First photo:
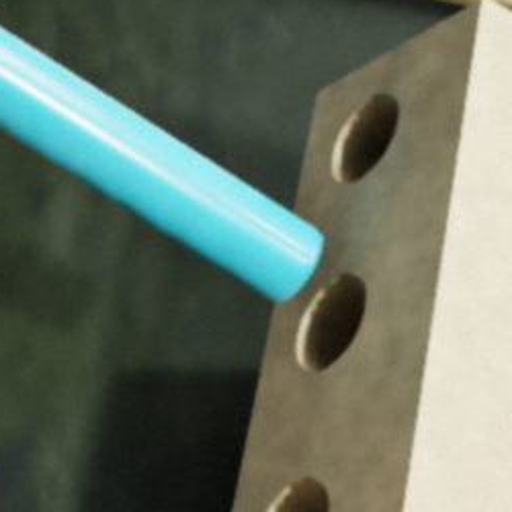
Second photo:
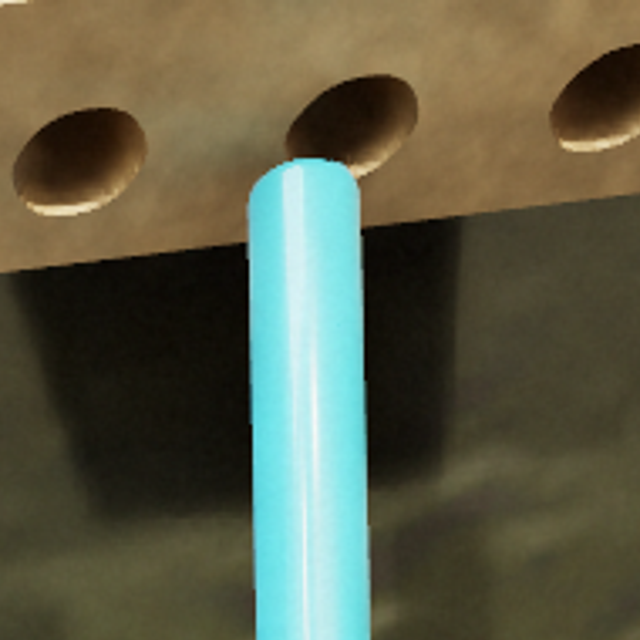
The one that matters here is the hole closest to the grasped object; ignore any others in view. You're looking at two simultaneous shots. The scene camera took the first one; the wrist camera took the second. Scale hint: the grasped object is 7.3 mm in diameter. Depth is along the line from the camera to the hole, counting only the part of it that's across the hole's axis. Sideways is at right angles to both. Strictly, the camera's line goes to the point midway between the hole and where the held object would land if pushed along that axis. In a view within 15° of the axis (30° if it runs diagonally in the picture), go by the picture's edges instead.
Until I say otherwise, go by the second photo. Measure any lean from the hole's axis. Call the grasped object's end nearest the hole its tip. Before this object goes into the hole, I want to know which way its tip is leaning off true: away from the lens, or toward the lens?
Toward the lens
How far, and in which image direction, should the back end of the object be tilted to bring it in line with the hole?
12° to the right
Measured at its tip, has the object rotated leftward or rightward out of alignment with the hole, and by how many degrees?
Rightward, 12°
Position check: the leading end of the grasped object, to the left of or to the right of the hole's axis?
left
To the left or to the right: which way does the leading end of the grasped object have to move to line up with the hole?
right
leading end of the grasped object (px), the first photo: (303, 271)
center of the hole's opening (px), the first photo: (330, 322)
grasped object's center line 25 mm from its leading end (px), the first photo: (53, 111)
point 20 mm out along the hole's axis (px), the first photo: (131, 216)
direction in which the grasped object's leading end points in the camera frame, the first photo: [0.84, 0.54, 0.01]
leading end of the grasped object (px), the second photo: (303, 185)
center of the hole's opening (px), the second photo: (351, 130)
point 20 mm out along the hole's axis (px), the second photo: (421, 394)
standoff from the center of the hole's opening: 3 mm
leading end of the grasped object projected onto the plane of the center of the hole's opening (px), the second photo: (293, 147)
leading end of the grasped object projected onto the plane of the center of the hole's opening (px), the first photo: (330, 286)
